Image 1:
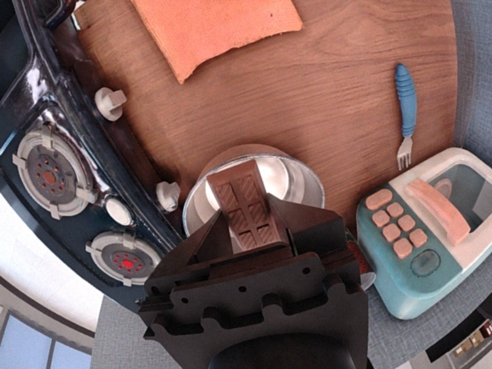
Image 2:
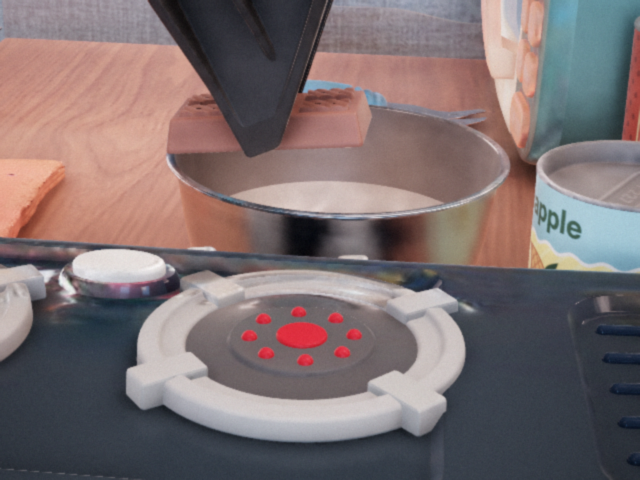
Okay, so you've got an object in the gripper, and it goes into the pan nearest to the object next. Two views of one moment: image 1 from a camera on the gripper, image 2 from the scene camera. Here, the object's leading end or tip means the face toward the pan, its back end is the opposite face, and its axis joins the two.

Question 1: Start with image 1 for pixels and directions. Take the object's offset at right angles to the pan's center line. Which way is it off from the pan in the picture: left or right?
Left
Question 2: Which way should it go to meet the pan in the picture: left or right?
Right
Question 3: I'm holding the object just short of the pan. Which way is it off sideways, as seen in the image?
Left.
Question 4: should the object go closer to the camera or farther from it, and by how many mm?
farther from the camera, 22.6 mm
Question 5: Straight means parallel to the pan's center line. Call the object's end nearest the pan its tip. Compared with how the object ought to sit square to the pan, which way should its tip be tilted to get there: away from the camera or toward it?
Toward it
